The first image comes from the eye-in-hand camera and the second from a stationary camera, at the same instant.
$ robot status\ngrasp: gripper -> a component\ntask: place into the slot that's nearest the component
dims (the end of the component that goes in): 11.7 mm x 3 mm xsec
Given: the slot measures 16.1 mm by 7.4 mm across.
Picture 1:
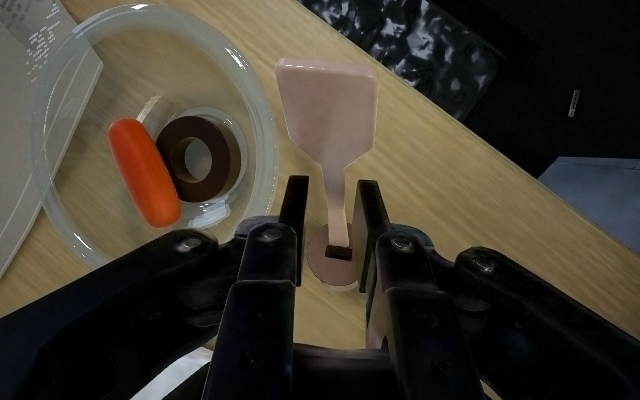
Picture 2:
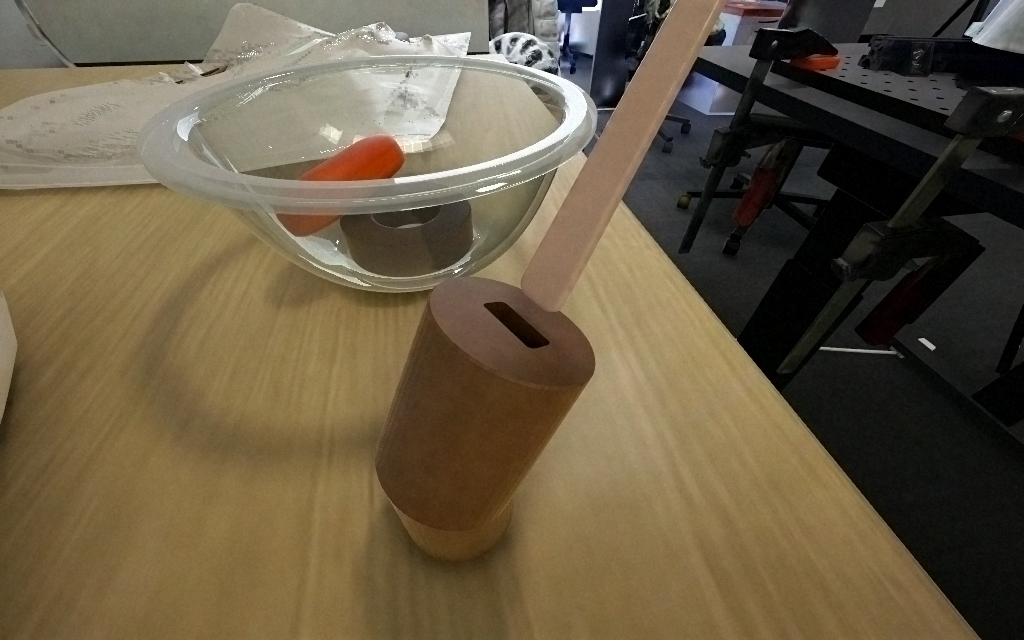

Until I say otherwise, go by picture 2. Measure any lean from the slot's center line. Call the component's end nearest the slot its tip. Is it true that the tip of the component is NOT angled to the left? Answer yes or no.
no
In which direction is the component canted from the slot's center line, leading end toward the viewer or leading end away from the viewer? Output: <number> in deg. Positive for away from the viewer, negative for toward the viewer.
-2.8
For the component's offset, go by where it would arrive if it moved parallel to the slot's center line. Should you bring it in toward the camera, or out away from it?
In toward the camera
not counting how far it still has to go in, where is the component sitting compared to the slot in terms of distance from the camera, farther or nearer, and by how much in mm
farther, 4.1 mm
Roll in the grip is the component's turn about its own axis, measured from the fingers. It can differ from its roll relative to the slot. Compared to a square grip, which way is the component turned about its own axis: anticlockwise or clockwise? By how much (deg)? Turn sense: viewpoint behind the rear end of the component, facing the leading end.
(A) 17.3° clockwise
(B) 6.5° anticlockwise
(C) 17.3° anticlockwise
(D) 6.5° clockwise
D
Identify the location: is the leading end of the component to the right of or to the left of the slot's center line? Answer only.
right
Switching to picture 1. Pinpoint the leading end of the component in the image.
(338, 243)
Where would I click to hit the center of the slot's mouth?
(338, 252)
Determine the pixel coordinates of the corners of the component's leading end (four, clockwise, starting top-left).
(330, 240), (348, 242), (347, 247), (329, 244)
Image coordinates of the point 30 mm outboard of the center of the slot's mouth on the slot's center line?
(337, 243)
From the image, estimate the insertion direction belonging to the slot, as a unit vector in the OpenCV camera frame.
[0.08, 0.31, 0.95]
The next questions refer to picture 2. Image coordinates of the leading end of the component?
(536, 302)
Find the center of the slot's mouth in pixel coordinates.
(516, 323)
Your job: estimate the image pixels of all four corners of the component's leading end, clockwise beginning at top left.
(516, 288), (524, 288), (557, 316), (550, 316)
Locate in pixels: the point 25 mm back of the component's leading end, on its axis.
(595, 194)
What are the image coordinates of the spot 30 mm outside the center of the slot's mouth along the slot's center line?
(581, 190)
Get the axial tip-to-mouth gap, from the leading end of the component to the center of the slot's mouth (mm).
4.8
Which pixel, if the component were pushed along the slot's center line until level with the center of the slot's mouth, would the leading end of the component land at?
(527, 319)
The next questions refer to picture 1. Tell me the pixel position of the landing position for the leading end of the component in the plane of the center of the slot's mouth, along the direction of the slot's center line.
(339, 245)
